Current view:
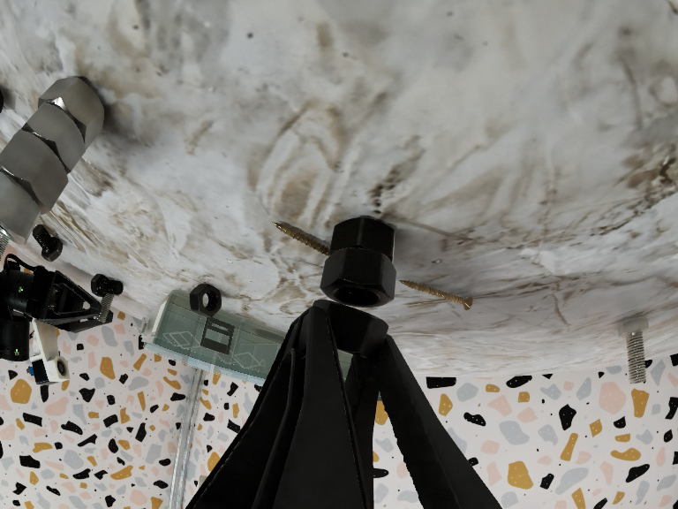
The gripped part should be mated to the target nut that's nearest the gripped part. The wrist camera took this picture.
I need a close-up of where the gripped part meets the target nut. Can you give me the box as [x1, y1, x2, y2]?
[270, 250, 410, 390]
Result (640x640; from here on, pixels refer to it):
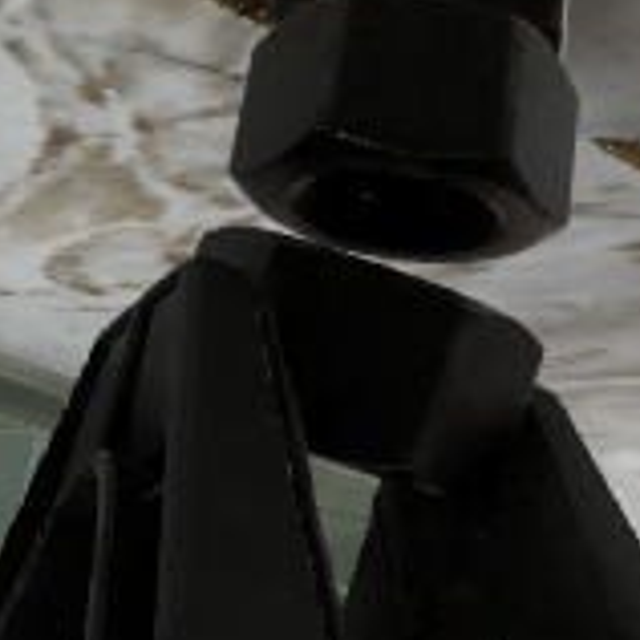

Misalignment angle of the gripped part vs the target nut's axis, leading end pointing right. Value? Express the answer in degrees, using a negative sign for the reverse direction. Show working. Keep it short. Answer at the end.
Leading end at (378, 277)
10 mm back along its center line: (327, 420)
If it were straight, that would be at (355, 424)
The difference has a component of 28.5 px left
At about 15.61 px/mm, that's 28.5 / 15.61 = 1.8 mm
Its back end leans asin(1.8 / 10) = 10° that way, so its leading end points right
=> 10

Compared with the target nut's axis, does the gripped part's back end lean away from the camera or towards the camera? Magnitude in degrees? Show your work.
If it were straight, the gripped part would be seen about 73° from end-on
It's seen about 85° from end-on
Its back end leans 85 - 73 = 12° away from the camera, so its leading end points towards the camera
=> Away, 12°
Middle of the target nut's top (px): (395, 216)
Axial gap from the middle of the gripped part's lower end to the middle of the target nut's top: 5.0 mm
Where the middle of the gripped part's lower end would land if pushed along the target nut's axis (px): (389, 207)
